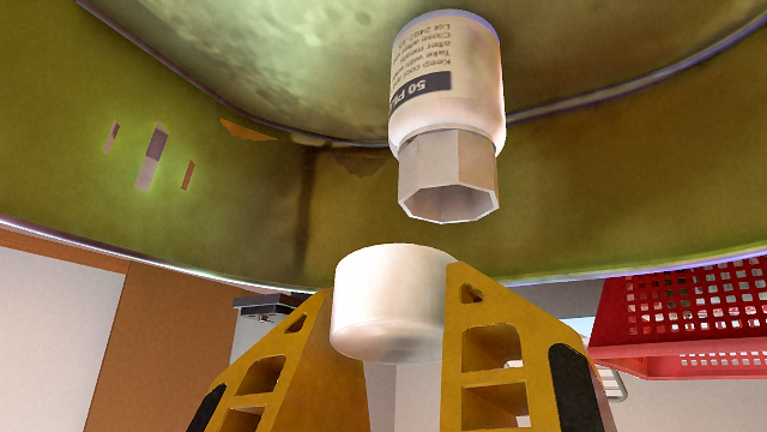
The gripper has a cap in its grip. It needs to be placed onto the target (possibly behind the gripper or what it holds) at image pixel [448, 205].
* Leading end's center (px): (399, 274)
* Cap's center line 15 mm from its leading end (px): (399, 328)
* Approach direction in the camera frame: [0.04, -0.92, 0.39]
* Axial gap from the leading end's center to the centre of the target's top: 21.2 mm
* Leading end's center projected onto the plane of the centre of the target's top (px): (401, 203)

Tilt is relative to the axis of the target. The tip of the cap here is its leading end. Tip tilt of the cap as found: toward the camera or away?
As found, the tip is tilted 10° away from the camera.

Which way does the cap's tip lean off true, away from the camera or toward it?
Away

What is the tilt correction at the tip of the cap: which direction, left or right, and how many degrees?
Right, 2°

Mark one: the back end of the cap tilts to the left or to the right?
right
